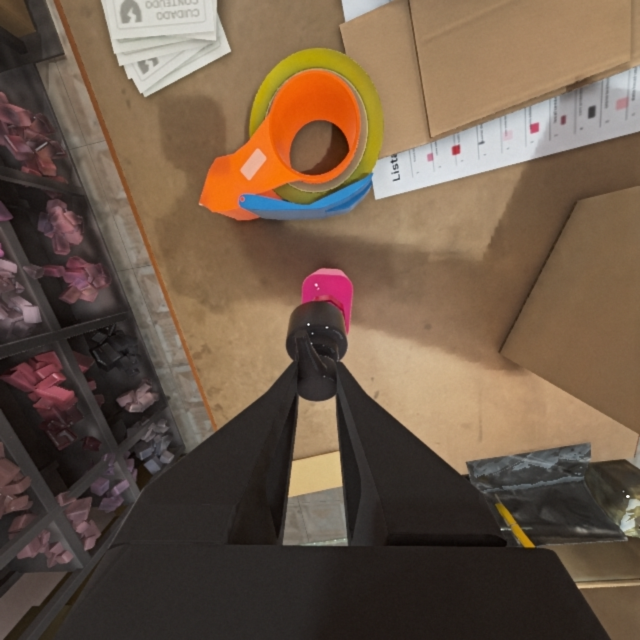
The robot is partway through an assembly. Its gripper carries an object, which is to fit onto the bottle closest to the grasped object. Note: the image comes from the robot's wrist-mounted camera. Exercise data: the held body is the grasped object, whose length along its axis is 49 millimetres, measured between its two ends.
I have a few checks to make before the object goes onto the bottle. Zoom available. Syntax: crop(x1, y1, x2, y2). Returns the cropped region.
crop(230, 260, 390, 420)
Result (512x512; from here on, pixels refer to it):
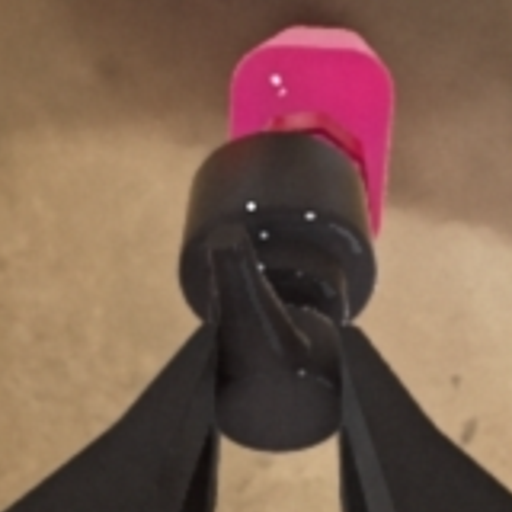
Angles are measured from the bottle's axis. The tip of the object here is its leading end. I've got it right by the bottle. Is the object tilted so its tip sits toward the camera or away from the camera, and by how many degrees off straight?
Tip toward the camera, 20°
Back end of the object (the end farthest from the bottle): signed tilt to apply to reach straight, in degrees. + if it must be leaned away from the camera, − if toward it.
-20°
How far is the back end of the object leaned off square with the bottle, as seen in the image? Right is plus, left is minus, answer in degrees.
8°
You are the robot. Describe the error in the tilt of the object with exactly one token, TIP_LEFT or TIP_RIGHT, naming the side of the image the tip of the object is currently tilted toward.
TIP_LEFT
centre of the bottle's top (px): (302, 194)
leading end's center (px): (277, 205)
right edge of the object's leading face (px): (364, 216)
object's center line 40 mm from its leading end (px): (278, 365)
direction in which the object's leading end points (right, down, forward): [-0.02, -0.60, 0.80]
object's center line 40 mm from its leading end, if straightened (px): (256, 284)
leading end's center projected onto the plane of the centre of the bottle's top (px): (280, 193)
